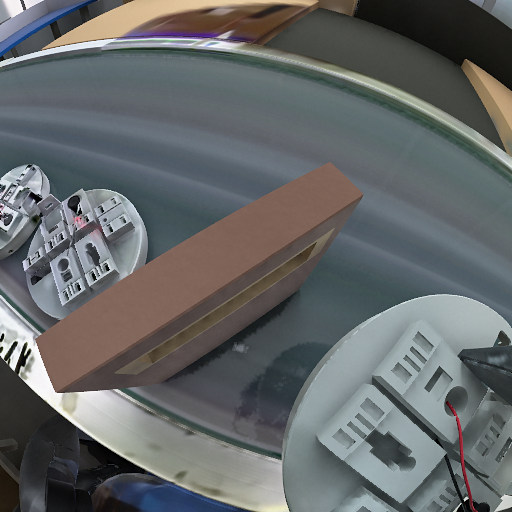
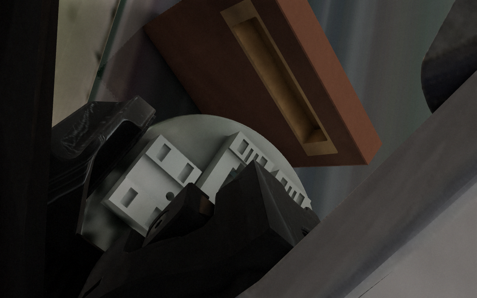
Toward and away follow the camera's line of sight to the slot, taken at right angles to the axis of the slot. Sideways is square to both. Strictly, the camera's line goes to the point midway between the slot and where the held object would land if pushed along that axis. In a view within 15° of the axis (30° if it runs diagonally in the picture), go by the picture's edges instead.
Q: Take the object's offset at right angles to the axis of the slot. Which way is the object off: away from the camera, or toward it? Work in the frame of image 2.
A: away

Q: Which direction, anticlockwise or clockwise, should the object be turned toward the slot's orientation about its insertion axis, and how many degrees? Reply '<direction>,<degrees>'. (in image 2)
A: clockwise,8

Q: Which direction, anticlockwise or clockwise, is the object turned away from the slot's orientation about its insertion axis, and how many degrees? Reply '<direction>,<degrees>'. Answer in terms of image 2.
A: anticlockwise,8

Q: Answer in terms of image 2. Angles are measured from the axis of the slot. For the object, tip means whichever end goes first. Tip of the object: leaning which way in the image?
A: Left

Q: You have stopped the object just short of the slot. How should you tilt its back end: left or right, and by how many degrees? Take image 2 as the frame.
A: Left, 9°

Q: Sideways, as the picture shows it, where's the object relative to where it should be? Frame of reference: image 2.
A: Too far right
